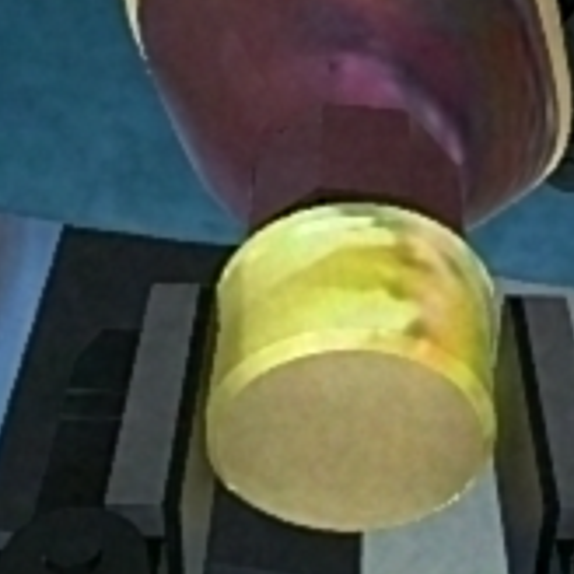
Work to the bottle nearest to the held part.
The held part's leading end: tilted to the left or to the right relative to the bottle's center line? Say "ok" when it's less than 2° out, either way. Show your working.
Leading end at [356, 313]
20 mm back along its center line: [355, 429]
If it were straight, that would be at [353, 428]
The difference has a component of 2.5 px to the right
At about 9.26 px/mm, that's 2.5 / 9.26 = 0.3 mm
Its rear end leans asin(0.3 / 20) = 1° that way, so its leading end points to the left
Final answer: ok
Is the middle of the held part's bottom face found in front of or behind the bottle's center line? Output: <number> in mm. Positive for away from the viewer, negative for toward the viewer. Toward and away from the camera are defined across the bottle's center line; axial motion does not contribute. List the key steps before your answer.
Leading end at [356, 313], bottle at [354, 281]
Gap along the axis ≈ 4.3 mm
Pushed straight on, it lands at [357, 291]
Its miss has a component of 10.3 px away from the viewer
Scale that way ≈ 6.55 px/mm
Offset = 10.3 / 6.55 = 1.6 mm
Final answer: 1.6
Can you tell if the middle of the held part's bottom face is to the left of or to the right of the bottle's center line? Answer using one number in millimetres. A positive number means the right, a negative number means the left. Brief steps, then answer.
Leading end at [356, 313], bottle at [354, 281]
Gap along the axis ≈ 4.3 mm
Pushed straight on, it lands at [357, 291]
Its miss has a component of 3.7 px to the right
Scale that way ≈ 8.29 px/mm
Offset = 3.7 / 8.29 = 0.4 mm
Final answer: 0.4
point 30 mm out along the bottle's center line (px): [348, 454]
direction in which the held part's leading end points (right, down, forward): [-0.08, -0.65, 0.75]
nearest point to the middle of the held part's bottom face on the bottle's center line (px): [353, 303]
